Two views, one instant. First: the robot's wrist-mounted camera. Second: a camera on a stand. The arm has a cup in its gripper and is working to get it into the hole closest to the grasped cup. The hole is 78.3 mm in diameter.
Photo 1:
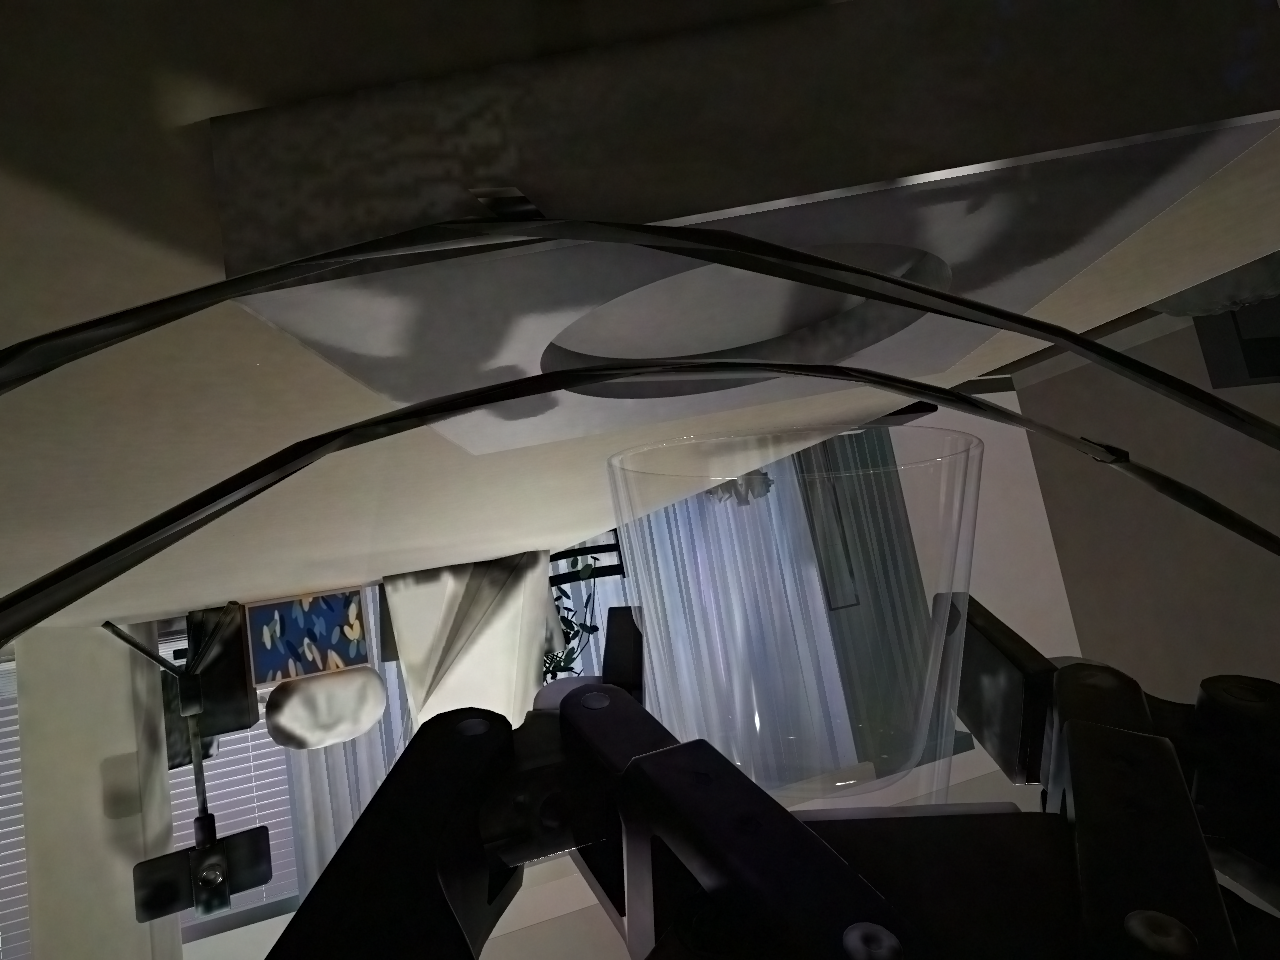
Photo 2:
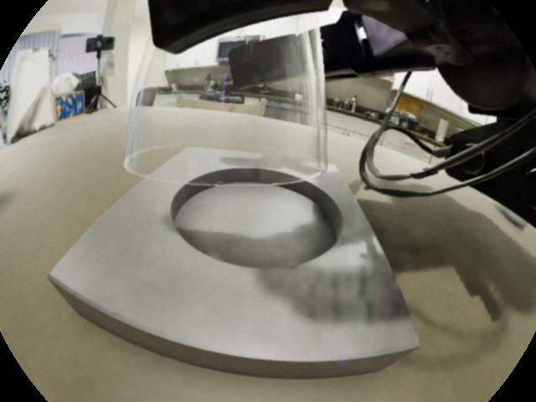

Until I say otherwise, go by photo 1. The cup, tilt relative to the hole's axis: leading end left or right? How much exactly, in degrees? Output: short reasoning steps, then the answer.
Leading end at [785, 456]
50 mm back along its center line: [796, 700]
If it were straight, that would be at [834, 697]
The difference has a component of 37.4 px left
At about 5.02 px/mm, that's 37.4 / 5.02 = 7.5 mm
Its rear end leans asin(7.5 / 50) = 9° that way, so its leading end points right
Answer: Right, 9°
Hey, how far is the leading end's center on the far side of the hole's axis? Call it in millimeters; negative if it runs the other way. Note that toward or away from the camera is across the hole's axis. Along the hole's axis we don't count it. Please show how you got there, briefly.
Photo 1: leading end at [785, 456], hole at [739, 339]
Photo 2: leading end at [225, 154], hole at [258, 201]
Let g be the gap along the axis, d the offset away from photo 1's camera, and s the offset to the right in photo 1
s ≈ 4.3 mm
In photo 1 it looks 25.9 mm out along the axis: 0.96 g + 0.29 d = 25.9
In photo 2 it looks -14.6 mm across the axis (right is positive): -0.99 d + 0.12 s = -14.6
Solving: g = 22.4 mm, d = 15.3 mm
Answer: 15.3
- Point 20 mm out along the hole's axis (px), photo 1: [759, 438]
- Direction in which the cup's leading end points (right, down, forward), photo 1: [-0.03, -0.99, 0.11]
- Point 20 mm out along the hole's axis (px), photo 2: [263, 159]
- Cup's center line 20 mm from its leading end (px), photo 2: [228, 102]
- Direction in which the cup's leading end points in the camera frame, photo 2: [-0.10, 0.92, 0.38]
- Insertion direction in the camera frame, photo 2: [-0.11, 0.85, 0.51]
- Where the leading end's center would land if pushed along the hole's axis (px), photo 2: [224, 204]
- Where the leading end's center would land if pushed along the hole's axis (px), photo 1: [764, 355]
